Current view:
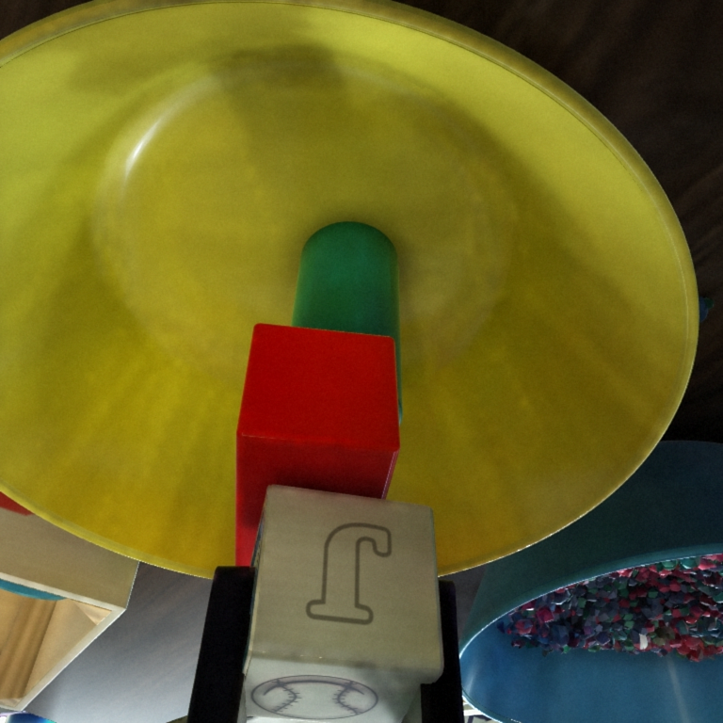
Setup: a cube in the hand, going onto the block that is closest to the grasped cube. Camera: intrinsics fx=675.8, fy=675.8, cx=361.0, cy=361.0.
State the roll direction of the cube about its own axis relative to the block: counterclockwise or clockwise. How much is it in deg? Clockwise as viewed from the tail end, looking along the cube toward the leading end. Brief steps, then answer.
Across its leading end, its midline runs from [259, 522] to [411, 542]
Matched to the block, that would run from [258, 526] to [412, 538]
So it's rolled about 5° clockwise
So: Clockwise, 5 degrees
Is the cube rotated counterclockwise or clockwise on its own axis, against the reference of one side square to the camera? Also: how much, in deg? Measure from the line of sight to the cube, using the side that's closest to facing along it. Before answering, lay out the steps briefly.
Across its leading end, its midline runs from [259, 522] to [411, 542]
Square to the camera, that would run from [258, 529] to [413, 535]
So it's rolled about 10° clockwise
So: Clockwise, 10 degrees
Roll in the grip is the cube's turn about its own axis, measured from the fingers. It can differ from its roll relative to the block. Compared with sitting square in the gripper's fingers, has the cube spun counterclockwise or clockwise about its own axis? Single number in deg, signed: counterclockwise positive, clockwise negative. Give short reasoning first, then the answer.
Across its leading end, its midline runs from [259, 522] to [411, 542]
Square in the fingers, that would run from [258, 527] to [413, 537]
So it's rolled about 7° clockwise
So: -7
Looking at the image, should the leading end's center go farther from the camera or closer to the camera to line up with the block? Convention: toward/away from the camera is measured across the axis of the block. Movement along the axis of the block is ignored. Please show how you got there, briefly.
Leading end at [336, 532], block at [305, 531]
Gap along the axis ≈ 3.3 mm
Pushed straight on, it lands at [337, 518]
Its miss has a component of 15.6 px closer to the camera
Scale that way ≈ 2.69 px/mm
Offset = 15.6 / 2.69 = 5.8 mm
So: Farther
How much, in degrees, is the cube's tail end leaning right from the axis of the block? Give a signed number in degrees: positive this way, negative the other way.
0
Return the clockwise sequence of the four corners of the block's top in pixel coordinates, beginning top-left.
[234, 431], [402, 448], [357, 604], [233, 594]
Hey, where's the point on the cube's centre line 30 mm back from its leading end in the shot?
[329, 695]
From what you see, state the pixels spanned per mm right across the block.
4.9
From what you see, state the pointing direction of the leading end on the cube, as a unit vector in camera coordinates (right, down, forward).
[0.01, -0.71, 0.70]
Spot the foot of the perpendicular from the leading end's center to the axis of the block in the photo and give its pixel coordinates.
[304, 546]
